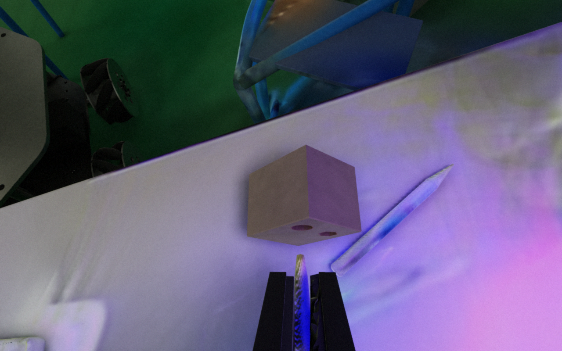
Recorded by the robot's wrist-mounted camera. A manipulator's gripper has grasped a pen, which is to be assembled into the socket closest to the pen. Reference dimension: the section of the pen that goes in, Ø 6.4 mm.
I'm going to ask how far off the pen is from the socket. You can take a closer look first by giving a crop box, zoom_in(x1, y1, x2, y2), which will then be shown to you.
zoom_in(250, 180, 380, 310)
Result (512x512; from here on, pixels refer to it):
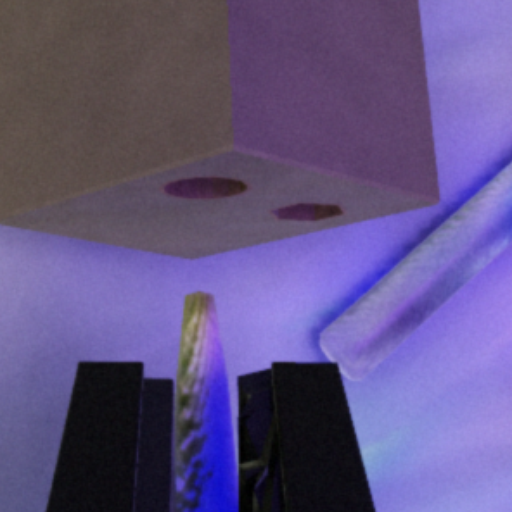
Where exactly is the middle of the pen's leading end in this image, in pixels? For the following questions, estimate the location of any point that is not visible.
[199, 291]
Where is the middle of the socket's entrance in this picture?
[205, 188]
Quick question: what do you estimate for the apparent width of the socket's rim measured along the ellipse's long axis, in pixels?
83
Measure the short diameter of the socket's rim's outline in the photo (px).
21
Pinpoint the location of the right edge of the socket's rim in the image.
[247, 187]
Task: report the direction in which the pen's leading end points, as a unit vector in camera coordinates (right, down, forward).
[-0.01, -0.93, 0.38]
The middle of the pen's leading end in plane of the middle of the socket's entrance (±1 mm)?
no
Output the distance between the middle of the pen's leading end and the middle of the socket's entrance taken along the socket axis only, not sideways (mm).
13
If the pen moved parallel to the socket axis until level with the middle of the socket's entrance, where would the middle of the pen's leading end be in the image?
[195, 178]
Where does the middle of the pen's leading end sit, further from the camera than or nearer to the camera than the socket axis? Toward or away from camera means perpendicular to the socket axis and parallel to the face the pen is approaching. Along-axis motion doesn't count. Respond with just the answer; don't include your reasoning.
nearer
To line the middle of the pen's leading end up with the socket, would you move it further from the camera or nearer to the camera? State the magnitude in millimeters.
5 mm further
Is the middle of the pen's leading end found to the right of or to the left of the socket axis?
left
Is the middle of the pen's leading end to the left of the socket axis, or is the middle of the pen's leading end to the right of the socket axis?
left
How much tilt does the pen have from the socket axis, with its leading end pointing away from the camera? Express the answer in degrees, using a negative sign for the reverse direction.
-2
